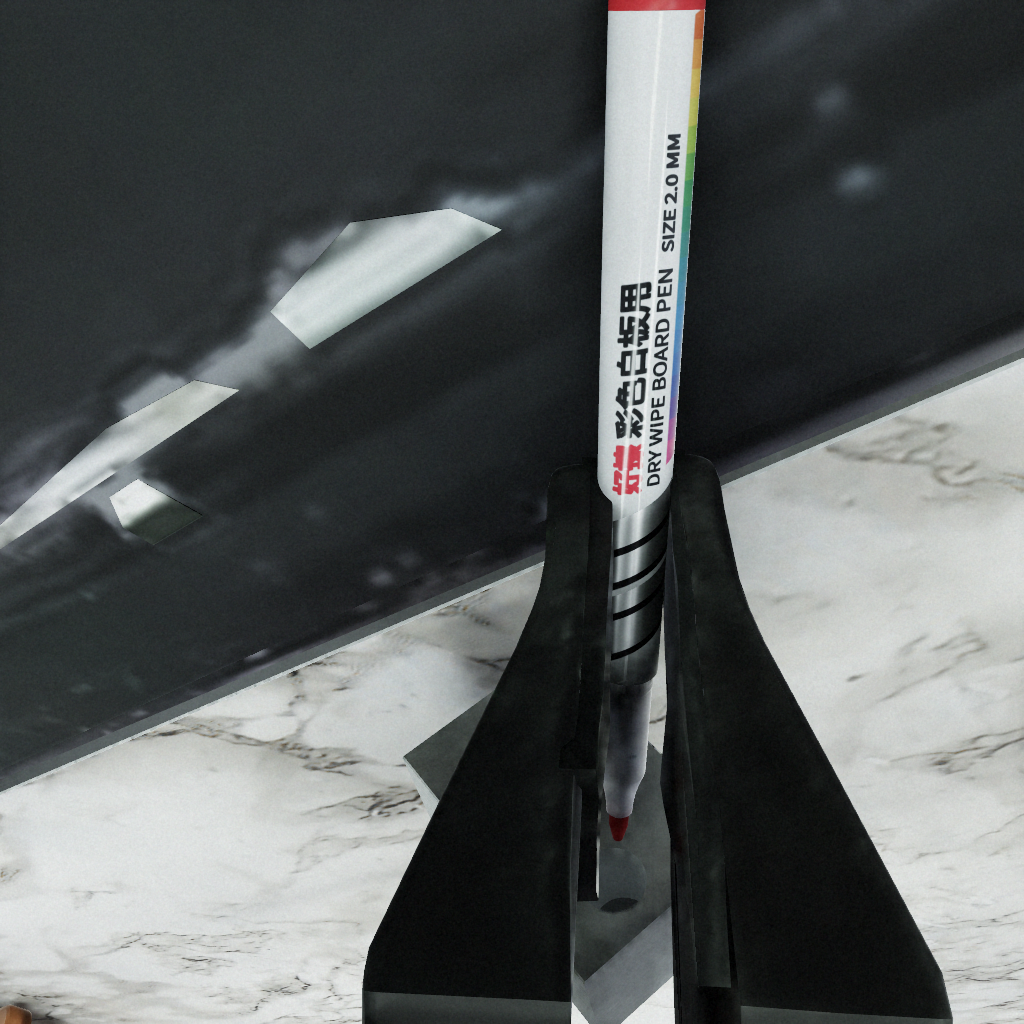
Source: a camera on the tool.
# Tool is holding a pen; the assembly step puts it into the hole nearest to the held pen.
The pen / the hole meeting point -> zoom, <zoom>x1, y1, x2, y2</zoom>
<zoom>480, 700, 780, 1000</zoom>
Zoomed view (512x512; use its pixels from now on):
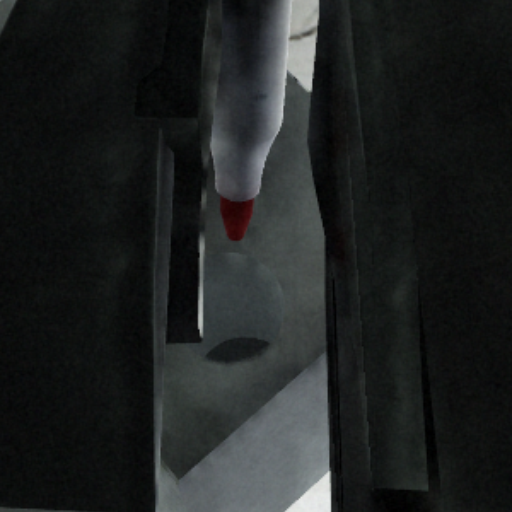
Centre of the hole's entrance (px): (227, 306)

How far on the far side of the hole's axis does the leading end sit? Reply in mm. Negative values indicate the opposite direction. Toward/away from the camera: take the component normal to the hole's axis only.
-0.3
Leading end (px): (235, 237)

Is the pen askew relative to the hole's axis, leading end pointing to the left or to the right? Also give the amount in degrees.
Left, 11 degrees

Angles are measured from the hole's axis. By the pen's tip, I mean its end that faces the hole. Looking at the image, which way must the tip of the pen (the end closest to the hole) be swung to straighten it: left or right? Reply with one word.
right

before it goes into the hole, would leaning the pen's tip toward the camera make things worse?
yes

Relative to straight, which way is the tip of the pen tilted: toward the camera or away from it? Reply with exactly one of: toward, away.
toward
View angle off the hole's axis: 25 degrees
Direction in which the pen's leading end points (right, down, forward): [0.01, 0.89, 0.45]
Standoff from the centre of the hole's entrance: 15.4 mm
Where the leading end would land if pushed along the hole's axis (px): (248, 304)
